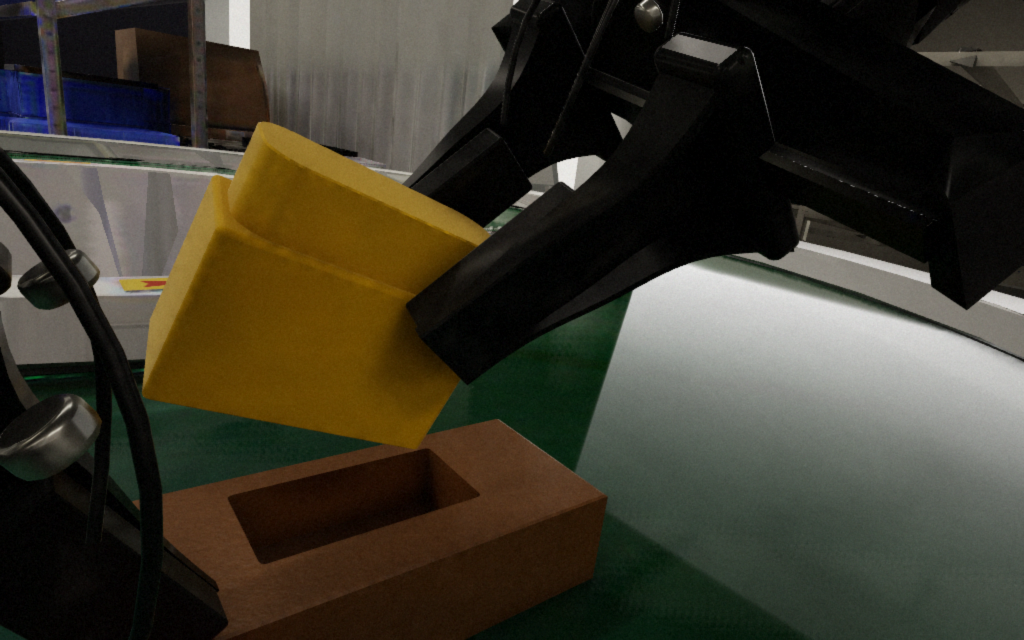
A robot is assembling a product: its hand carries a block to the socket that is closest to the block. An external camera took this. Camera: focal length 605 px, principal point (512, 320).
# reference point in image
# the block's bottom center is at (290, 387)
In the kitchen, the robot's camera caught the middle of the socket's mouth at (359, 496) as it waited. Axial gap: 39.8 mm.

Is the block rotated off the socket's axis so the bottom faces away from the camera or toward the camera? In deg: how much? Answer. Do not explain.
Away, 8.1°

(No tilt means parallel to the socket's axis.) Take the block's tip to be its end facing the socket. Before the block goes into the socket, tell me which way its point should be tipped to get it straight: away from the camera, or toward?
Toward

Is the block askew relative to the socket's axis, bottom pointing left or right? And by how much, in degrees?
Left, 22.9°

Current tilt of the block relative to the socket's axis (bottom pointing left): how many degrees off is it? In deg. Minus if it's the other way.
22.9

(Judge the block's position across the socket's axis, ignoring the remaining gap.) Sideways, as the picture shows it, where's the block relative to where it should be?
Too far left

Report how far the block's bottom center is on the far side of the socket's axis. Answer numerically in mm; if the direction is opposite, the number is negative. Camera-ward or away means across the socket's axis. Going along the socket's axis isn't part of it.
-13

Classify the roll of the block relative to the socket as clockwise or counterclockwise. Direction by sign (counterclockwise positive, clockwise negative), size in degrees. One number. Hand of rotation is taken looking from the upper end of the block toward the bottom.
-8.9

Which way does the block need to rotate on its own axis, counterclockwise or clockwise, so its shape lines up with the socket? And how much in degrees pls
Counterclockwise, 8.9°
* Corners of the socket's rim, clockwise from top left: (226, 496), (428, 447), (482, 495), (260, 565)
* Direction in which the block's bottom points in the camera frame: [-0.51, 0.82, 0.27]
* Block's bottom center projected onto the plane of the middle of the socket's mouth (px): (287, 527)
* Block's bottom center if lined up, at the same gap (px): (366, 368)
